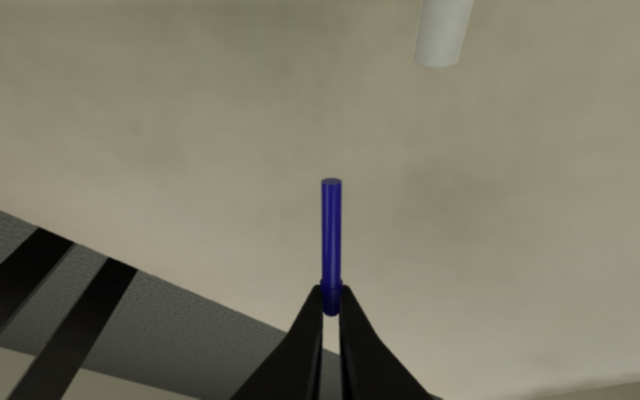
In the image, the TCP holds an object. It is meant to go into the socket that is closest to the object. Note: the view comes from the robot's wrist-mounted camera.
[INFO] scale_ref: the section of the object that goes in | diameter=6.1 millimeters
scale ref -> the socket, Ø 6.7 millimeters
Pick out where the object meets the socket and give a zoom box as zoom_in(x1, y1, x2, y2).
zoom_in(130, 0, 520, 390)
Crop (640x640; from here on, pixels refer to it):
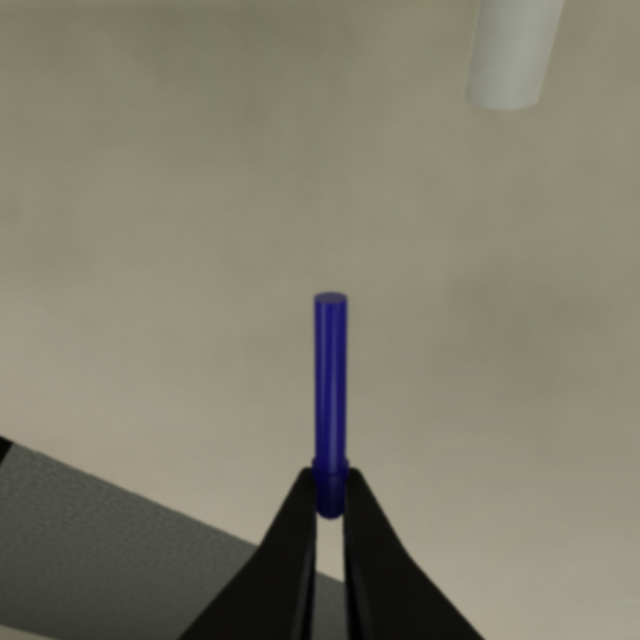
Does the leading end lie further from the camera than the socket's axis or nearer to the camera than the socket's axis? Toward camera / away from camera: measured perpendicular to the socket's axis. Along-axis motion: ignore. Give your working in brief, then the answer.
Leading end at (330, 297), socket at (499, 98)
Gap along the axis ≈ 34.1 mm
Pushed straight in, it lands at (328, 87)
Its miss has a component of 9.1 px further from the camera
Scale that way ≈ 2.31 px/mm
Offset = 9.1 / 2.31 = 3.9 mm
Answer: Further
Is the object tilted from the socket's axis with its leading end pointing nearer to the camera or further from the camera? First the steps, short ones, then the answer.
Leading end at (330, 297)
30 mm back along its center line: (330, 437)
If it were straight, that would be at (331, 406)
The difference has a component of 35.4 px nearer to the camera
At about 3.85 px/mm, that's 35.4 / 3.85 = 9.2 mm
Its back end leans asin(9.2 / 30) = 18° that way, so its leading end points further from the camera
Answer: Further
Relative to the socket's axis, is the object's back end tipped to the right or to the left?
Right
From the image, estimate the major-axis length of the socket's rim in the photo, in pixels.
62
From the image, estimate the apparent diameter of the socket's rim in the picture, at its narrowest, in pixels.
17
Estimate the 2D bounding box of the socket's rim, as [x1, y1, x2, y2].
[469, 90, 530, 107]
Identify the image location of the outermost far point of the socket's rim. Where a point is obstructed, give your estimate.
(496, 90)
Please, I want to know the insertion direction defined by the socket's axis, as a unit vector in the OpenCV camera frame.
[-0.04, -0.75, -0.66]
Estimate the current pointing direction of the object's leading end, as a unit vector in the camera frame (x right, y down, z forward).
[-0.02, -0.92, -0.40]
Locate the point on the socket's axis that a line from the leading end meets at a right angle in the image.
(451, 322)
